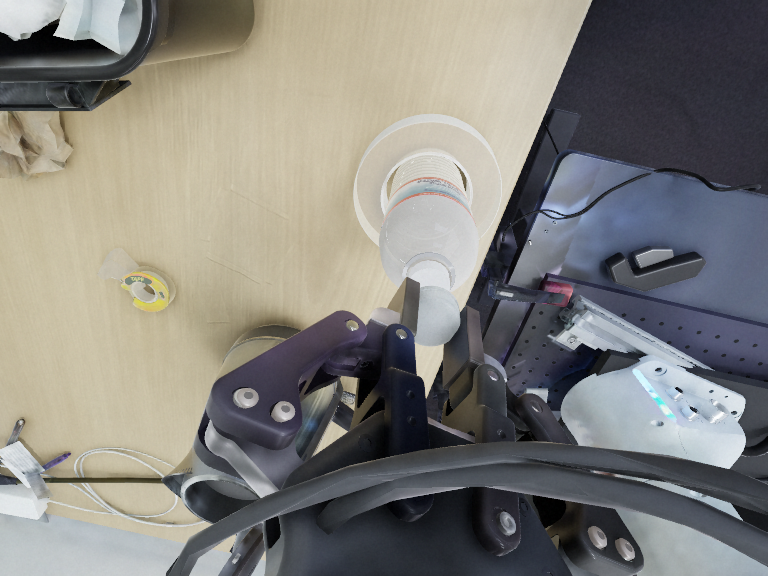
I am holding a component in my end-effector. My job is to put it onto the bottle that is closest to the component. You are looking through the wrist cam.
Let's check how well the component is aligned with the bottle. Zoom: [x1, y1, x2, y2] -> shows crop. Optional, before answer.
[380, 240, 500, 360]
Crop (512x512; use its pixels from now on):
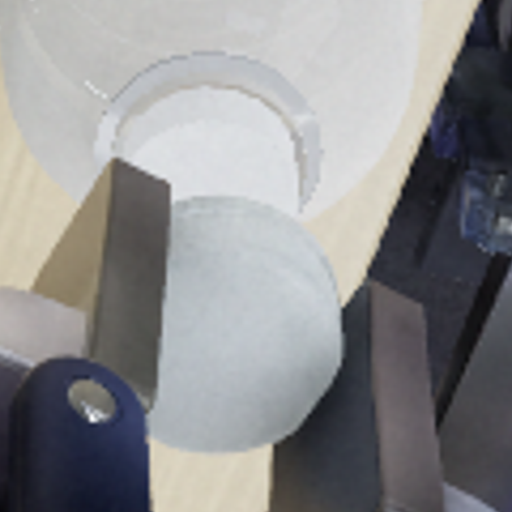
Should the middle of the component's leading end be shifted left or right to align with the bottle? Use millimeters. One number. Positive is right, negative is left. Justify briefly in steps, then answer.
Leading end at (213, 303), bottle at (208, 200)
Gap along the axis ≈ 19.5 mm
Pushed straight on, it lands at (211, 215)
Its miss has a component of 2.5 px right
Scale that way ≈ 8.14 px/mm
Offset = 2.5 / 8.14 = 0.3 mm
Answer: -0.3
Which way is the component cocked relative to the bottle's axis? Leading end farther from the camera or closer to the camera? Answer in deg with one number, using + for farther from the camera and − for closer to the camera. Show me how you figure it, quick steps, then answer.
If it were straight, the component would be seen about 34° from end-on
It's seen about 31° from end-on
Its tail end leans 34 - 31 = 3° closer to the camera, so its leading end points farther from the camera
Answer: +3
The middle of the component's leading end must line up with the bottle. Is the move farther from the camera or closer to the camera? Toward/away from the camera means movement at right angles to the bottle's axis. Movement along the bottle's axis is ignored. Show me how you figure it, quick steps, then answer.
Leading end at (213, 303), bottle at (208, 200)
Gap along the axis ≈ 19.5 mm
Pushed straight on, it lands at (211, 215)
Its miss has a component of 14.8 px farther from the camera
Scale that way ≈ 6.95 px/mm
Offset = 14.8 / 6.95 = 2.1 mm
Answer: Closer
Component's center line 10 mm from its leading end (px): (216, 350)
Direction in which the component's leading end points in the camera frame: [0.07, -0.46, 0.88]
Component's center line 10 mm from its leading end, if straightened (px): (214, 354)
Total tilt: 3 deg
